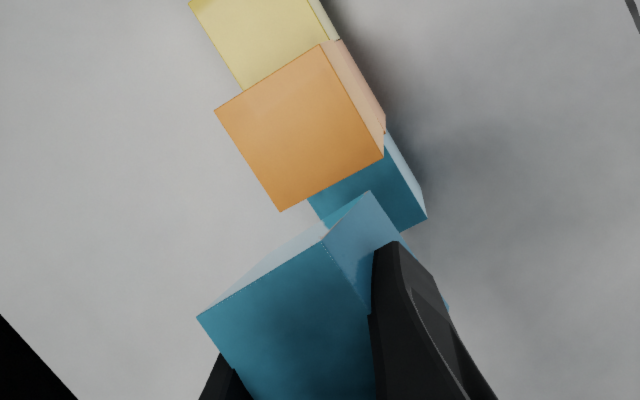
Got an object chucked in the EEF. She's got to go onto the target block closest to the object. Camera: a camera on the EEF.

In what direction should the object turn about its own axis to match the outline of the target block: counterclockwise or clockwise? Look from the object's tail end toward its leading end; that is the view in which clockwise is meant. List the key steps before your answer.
Across its leading end, its midline runs from (315, 223) to (391, 333)
Matched to the target block, that would run from (321, 220) to (386, 335)
So it's rolled about 6° counterclockwise
Final answer: Clockwise
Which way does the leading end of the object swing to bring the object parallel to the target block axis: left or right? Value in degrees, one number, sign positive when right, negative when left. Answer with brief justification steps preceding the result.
Leading end at (354, 278)
30 mm back along its center line: (319, 332)
If it were straight, that would be at (346, 343)
The difference has a component of 28.3 px left
At about 4.2 px/mm, that's 28.3 / 4.2 = 6.7 mm
Its tail end leans asin(6.7 / 30) = 13° that way, so its leading end points right
Final answer: -13
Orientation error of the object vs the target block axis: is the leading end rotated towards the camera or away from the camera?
Away
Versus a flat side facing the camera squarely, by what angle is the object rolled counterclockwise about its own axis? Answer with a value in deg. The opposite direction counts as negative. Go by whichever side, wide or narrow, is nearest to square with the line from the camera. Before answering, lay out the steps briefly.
Across its leading end, its midline runs from (315, 223) to (391, 333)
Square to the camera, that would run from (298, 241) to (412, 317)
So it's rolled about 25° clockwise
Final answer: -25
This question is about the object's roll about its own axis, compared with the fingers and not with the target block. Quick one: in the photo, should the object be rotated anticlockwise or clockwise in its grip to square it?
It should be rotated clockwise in its grip.
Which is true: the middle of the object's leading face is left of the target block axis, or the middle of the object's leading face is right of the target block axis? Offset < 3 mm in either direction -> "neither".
neither
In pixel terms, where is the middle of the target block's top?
(362, 202)
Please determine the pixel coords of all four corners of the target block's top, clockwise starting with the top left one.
(296, 185), (380, 137), (428, 219), (346, 260)
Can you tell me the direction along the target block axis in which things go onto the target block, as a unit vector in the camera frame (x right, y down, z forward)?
[0.13, -0.35, 0.93]
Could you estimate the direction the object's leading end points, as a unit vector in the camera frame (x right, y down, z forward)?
[0.34, -0.28, 0.90]
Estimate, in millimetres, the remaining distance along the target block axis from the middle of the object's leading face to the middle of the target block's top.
62.3 mm
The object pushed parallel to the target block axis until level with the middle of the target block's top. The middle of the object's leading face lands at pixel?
(362, 203)
